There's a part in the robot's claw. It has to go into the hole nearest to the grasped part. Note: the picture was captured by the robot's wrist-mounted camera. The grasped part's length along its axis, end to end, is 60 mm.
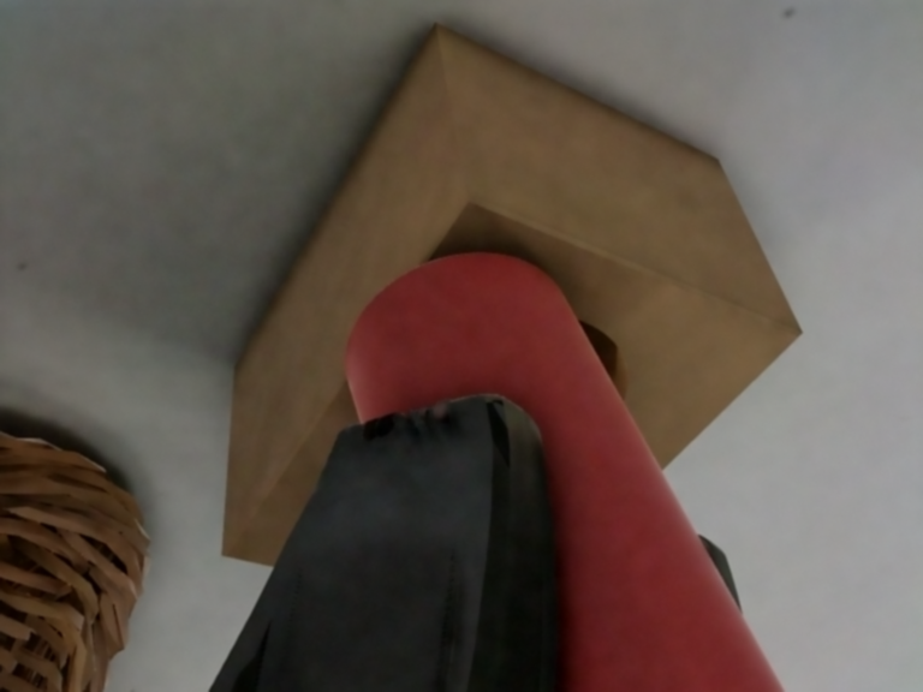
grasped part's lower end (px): (458, 345)
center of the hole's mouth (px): (519, 393)
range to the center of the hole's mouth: 14.5 cm
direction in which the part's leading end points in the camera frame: [-0.26, -0.65, 0.72]
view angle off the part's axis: 44°
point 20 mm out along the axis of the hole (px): (542, 512)
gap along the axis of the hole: 4 mm
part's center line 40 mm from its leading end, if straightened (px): (501, 632)
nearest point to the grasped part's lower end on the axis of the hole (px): (523, 415)
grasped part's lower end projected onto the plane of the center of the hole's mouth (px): (455, 323)
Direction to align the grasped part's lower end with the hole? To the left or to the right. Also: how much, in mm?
right, 7 mm
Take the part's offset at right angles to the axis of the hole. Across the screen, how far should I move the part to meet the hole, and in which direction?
7 mm to the right
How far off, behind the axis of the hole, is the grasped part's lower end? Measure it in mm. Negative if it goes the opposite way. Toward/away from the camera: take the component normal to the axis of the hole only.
-15
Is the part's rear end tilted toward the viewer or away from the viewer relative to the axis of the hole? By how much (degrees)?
toward, 1°
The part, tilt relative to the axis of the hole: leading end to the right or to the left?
left
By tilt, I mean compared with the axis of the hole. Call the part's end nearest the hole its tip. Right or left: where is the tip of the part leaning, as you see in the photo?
left
